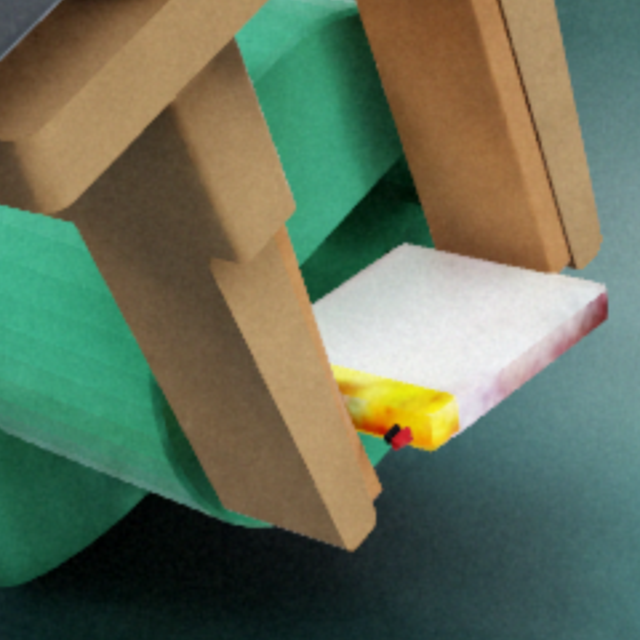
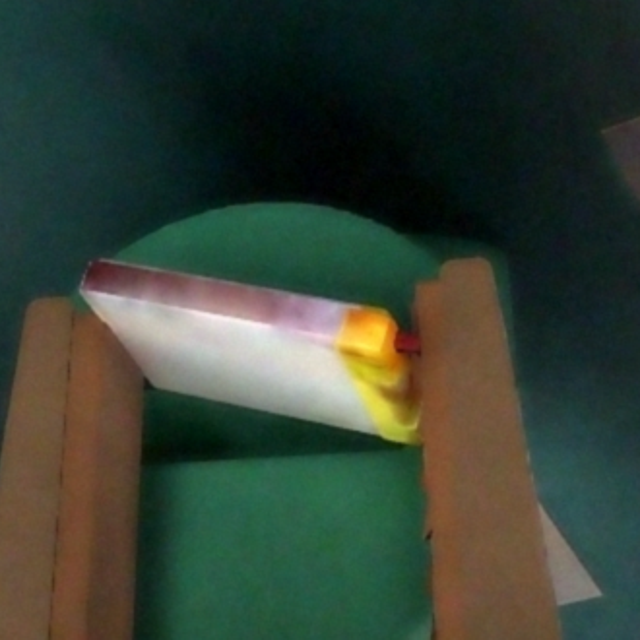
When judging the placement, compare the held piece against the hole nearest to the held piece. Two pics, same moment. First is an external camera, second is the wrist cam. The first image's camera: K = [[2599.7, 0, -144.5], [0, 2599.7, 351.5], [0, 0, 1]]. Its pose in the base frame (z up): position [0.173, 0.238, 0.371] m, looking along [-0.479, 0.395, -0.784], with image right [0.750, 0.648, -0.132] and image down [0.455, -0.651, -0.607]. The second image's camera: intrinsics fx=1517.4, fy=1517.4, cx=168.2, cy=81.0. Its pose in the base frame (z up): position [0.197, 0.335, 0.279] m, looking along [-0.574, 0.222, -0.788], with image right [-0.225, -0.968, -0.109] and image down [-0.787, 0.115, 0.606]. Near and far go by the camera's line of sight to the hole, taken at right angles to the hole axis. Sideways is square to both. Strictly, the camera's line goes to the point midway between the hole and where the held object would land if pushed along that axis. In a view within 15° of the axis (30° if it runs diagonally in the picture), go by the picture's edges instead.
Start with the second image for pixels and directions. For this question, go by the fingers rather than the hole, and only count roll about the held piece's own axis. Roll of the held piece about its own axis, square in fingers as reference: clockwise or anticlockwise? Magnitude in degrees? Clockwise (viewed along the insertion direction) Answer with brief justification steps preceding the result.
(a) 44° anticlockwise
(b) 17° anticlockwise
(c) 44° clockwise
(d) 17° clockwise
Across its leading end, its midline runs from [155, 372] to [431, 430]
Square in the fingers, that would run from [147, 410] to [435, 390]
So it's rolled about 17° clockwise
So: d
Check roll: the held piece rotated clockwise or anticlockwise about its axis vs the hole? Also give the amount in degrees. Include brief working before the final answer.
Across its leading end, its midline runs from [155, 372] to [431, 430]
Matched to the hole, that would run from [147, 412] to [435, 388]
So it's rolled about 17° clockwise
So: 17° clockwise
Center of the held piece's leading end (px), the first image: [313, 315]
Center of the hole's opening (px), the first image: [330, 273]
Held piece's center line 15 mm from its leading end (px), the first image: [455, 359]
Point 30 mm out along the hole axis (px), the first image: [624, 364]
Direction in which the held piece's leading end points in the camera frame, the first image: [-0.70, -0.26, 0.67]
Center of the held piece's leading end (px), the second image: [288, 400]
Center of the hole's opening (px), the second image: [247, 420]
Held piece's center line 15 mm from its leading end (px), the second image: [252, 324]
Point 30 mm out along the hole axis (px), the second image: [167, 259]
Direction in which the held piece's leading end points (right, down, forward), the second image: [0.26, 0.59, 0.76]
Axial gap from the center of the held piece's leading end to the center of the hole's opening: 0.5 mm
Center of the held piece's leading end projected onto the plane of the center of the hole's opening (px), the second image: [289, 402]
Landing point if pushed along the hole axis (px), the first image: [308, 313]
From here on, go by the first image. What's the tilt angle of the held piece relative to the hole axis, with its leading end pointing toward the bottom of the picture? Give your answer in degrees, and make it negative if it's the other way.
+1
